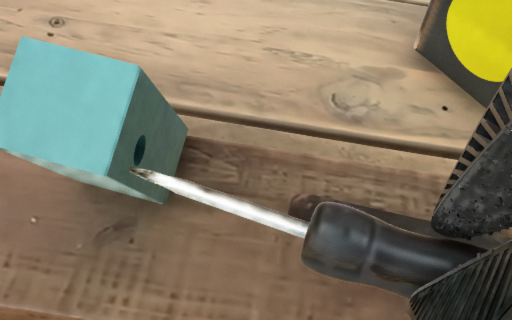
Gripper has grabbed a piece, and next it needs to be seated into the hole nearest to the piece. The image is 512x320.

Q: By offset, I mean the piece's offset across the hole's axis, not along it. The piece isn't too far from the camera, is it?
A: No, it isn't.
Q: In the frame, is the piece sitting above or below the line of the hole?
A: Below
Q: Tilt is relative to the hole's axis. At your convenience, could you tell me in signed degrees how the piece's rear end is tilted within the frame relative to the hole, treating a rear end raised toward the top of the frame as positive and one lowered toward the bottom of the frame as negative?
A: -4°
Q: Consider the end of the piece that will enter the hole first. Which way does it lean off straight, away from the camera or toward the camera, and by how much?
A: Away from the camera, 4°
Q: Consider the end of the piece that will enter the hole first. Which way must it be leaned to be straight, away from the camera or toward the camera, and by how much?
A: Toward the camera, 4°
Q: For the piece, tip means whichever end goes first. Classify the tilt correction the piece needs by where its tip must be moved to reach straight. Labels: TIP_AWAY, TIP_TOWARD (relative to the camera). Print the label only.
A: TIP_TOWARD
